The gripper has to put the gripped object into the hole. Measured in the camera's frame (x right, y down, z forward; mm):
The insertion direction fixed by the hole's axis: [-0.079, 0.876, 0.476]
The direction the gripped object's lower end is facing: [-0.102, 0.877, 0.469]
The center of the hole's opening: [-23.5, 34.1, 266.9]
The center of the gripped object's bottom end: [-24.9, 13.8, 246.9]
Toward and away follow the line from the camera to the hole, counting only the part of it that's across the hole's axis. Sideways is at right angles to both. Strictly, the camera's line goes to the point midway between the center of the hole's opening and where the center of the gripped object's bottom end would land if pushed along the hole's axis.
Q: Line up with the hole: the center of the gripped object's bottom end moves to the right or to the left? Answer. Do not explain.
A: Right
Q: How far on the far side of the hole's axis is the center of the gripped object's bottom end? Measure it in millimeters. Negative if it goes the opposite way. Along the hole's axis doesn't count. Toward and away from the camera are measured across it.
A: -7.6
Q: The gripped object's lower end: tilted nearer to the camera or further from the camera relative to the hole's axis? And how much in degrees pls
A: 0 degrees
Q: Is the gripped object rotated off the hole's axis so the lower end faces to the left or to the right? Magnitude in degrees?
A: Left, 1 degree
